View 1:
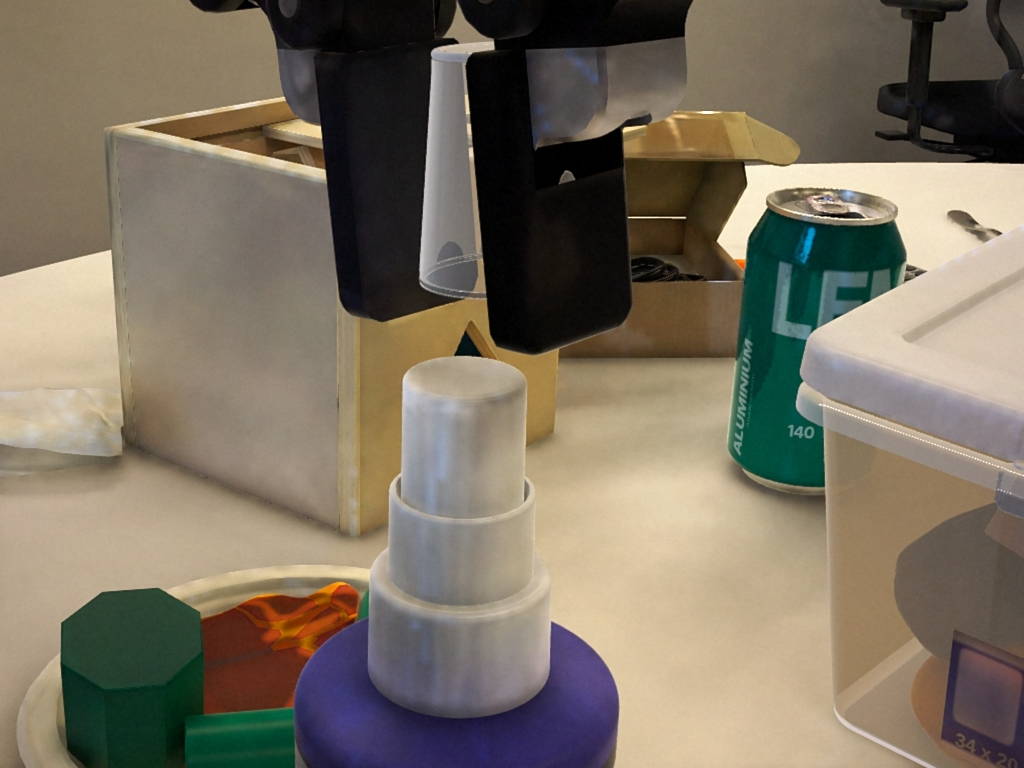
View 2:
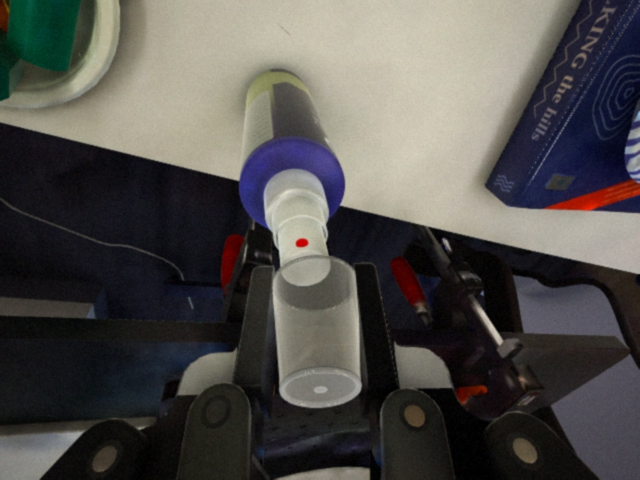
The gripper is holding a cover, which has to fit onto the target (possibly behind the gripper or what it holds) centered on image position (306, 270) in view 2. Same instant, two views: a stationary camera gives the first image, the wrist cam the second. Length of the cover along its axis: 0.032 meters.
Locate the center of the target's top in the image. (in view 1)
(465, 376)
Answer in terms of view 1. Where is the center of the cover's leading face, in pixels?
(511, 276)
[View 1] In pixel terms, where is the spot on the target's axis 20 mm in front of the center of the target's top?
(468, 239)
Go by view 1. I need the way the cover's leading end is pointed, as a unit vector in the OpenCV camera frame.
[0.04, 0.95, 0.31]
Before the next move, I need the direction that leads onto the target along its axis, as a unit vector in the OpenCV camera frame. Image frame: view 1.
[-0.04, 0.93, 0.37]
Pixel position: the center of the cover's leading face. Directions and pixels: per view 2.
(315, 285)
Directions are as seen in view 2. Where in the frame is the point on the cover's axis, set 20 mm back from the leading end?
(318, 345)
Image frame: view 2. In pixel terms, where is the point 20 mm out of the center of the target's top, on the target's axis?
(314, 317)
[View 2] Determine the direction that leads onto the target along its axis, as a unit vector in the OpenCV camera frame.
[-0.15, -0.64, 0.75]
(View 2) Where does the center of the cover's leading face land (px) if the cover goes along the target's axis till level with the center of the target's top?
(309, 254)
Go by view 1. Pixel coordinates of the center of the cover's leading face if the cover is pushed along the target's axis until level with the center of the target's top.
(507, 367)
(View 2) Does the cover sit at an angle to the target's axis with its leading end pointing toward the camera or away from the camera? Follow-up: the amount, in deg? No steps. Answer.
0°
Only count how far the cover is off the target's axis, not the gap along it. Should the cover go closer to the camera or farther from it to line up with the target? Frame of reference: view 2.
Farther
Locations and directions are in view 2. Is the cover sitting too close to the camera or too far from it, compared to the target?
Too close
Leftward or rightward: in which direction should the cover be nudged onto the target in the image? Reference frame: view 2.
Leftward
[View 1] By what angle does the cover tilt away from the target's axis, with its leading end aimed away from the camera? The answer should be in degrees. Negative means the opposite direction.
-4
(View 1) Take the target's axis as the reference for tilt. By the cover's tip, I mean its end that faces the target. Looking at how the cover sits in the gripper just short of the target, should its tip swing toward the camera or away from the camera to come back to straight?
Its tip should swing 4° away from the camera.
